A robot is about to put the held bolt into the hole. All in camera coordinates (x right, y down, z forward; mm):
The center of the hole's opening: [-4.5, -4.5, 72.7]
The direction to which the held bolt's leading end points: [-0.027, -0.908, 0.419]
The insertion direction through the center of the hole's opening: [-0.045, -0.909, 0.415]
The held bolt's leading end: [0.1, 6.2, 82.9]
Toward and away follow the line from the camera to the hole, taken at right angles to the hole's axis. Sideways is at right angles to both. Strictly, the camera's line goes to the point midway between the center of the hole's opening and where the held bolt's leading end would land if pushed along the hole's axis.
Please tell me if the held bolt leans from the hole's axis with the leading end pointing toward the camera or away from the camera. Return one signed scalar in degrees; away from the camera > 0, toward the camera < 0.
0

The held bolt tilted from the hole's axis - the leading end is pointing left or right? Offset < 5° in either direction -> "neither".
neither

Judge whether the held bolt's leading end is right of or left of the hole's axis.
right

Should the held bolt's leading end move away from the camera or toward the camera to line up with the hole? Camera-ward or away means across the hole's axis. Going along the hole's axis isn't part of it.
toward
